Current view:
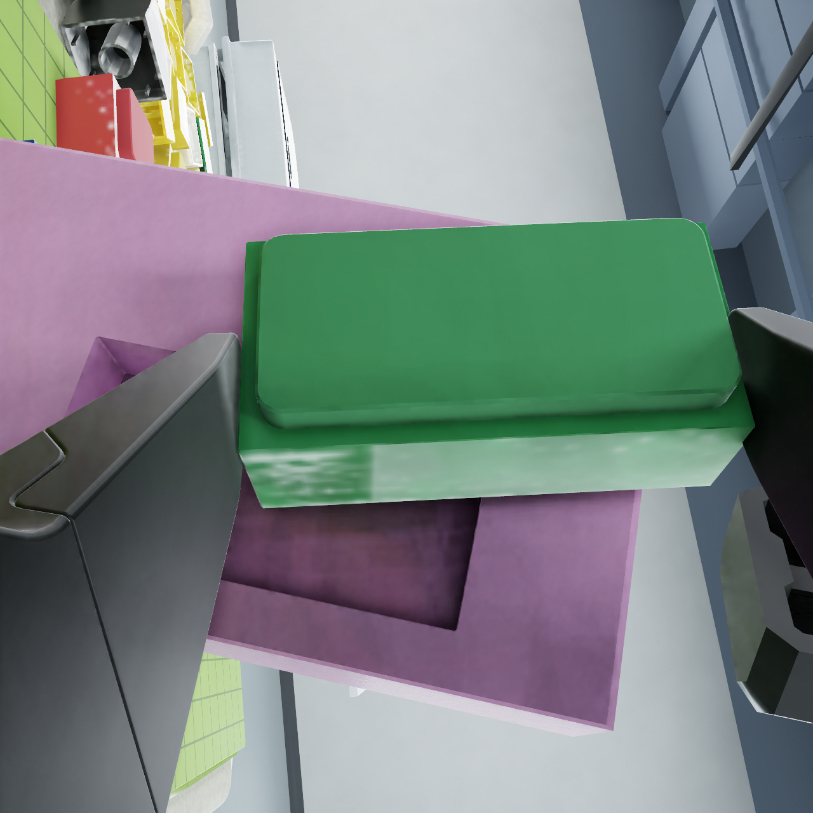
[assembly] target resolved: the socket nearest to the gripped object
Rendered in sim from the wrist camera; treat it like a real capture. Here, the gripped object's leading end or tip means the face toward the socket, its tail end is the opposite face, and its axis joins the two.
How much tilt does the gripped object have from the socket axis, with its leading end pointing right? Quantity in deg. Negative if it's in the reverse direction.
-2
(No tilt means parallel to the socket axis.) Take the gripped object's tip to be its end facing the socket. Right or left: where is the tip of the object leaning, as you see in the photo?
left
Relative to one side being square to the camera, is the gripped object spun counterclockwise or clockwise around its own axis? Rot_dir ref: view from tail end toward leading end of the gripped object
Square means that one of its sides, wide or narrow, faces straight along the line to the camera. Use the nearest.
Counterclockwise
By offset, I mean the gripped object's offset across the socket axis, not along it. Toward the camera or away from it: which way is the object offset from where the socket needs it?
Away
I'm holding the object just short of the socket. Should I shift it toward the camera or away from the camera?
I should shift it toward the camera.
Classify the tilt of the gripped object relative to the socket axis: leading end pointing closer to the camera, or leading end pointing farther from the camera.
Closer
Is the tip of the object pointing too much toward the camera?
Yes
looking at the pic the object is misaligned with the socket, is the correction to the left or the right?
to the left
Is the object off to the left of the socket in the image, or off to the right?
It's off to the right.
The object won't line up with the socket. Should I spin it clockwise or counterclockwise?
Spin it 15° clockwise.
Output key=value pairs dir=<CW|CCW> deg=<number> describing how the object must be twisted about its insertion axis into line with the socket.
dir=CW deg=15
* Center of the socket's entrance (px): [263, 473]
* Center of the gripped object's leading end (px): [477, 398]
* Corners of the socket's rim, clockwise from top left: [96, 335], [498, 413], [456, 631], [17, 535]
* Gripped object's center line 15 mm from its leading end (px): [485, 345]
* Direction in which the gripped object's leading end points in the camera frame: [0.00, 0.47, 0.89]
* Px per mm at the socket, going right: 6.7
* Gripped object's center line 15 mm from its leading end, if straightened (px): [484, 354]
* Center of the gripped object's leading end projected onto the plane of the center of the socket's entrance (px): [476, 407]
